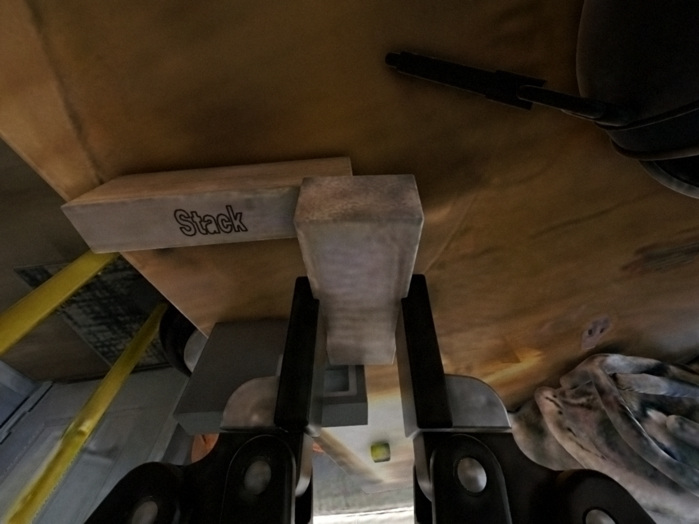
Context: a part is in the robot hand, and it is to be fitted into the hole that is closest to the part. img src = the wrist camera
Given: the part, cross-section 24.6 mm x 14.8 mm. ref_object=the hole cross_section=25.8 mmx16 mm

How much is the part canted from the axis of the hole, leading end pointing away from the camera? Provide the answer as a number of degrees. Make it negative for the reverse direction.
14
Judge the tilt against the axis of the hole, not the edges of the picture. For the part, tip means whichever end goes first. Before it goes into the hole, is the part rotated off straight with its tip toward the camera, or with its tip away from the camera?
It's rotated with its tip away from the camera.
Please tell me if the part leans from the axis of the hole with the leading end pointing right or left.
Right
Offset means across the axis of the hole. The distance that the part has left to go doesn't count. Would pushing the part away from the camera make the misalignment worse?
Yes
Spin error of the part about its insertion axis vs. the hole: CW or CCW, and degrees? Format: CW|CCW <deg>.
CW 4
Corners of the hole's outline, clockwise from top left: (285, 357), (347, 353), (349, 390), (279, 395)
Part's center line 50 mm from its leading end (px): (359, 271)
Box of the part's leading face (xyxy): [330, 330, 392, 365]
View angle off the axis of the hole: 33°
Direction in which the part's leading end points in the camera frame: [0.04, 0.65, 0.76]
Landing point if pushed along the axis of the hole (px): (361, 351)
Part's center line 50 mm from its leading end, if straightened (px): (359, 243)
